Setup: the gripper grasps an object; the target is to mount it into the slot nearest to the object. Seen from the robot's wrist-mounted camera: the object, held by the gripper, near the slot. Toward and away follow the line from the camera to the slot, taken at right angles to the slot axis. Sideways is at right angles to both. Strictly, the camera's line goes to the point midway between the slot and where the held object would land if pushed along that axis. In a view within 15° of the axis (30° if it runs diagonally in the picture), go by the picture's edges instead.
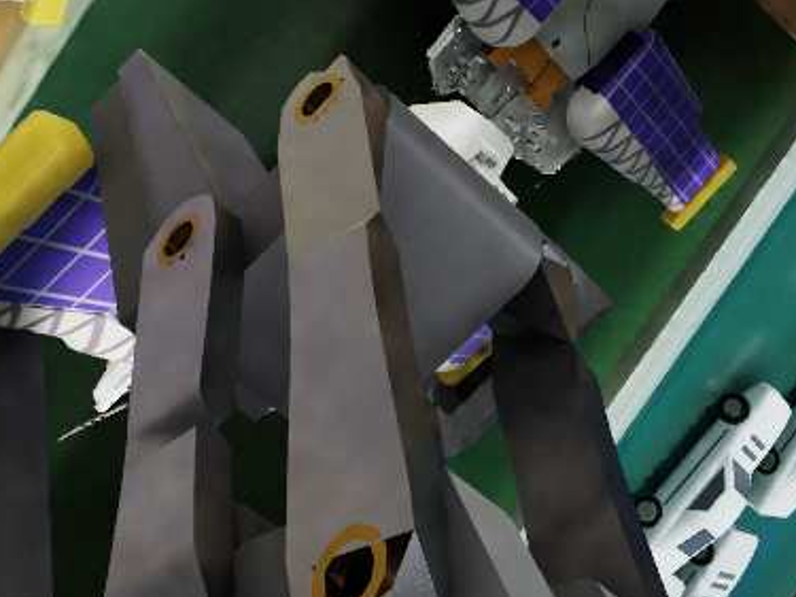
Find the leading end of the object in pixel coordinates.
x=488, y=340

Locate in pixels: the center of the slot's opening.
x=478, y=367

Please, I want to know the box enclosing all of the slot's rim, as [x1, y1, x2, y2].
[430, 317, 528, 417]

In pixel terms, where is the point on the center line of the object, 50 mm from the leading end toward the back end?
x=449, y=332

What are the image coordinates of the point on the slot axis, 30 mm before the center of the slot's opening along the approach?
x=455, y=375

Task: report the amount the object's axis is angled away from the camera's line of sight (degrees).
14°

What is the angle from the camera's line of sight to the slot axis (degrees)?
16°

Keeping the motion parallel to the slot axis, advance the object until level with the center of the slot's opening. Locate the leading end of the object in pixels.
x=499, y=337

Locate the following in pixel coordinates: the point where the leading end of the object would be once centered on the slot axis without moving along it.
x=466, y=371

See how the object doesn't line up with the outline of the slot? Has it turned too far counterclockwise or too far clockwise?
clockwise

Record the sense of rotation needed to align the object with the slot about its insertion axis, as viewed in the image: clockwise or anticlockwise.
anticlockwise

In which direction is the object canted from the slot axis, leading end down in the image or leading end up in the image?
down

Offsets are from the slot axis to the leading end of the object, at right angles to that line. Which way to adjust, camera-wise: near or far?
Far.

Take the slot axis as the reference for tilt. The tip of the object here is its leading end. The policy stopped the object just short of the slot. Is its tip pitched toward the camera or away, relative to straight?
Its tip is pitched away from the camera.
